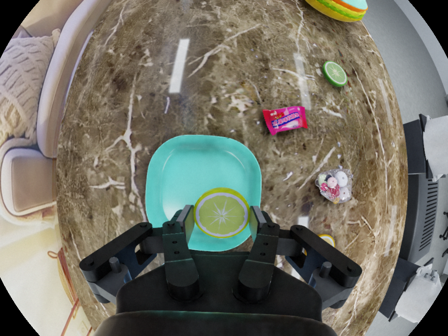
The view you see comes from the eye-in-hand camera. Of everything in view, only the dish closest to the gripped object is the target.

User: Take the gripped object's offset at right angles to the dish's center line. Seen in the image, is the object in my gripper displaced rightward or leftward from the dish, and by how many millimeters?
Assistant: Rightward, 23 mm

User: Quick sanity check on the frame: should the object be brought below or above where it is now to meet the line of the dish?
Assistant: Above

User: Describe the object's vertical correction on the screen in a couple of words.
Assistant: Move it up
